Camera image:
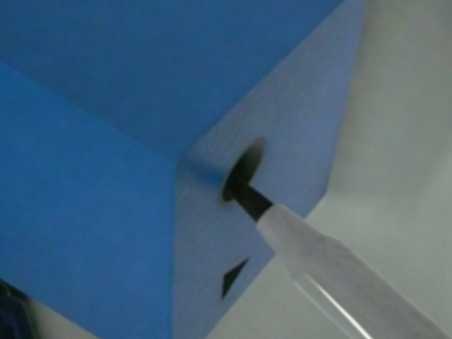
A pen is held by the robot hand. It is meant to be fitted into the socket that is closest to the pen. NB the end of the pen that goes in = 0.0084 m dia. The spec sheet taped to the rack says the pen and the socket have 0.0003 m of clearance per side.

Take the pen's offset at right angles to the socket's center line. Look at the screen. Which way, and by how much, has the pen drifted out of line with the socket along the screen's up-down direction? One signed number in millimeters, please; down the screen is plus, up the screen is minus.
+2 mm

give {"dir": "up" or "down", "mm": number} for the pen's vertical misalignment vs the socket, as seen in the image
{"dir": "down", "mm": 2}

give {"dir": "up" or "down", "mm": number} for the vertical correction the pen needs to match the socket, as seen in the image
{"dir": "up", "mm": 2}

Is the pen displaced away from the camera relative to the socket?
No

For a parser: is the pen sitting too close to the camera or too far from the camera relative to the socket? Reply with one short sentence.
It is too close to the camera.

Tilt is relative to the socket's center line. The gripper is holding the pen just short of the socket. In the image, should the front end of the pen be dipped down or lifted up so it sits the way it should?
down

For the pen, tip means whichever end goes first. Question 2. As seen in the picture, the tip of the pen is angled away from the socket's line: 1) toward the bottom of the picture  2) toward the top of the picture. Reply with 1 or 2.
2

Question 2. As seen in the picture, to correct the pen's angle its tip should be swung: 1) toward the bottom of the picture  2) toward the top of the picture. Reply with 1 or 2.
1
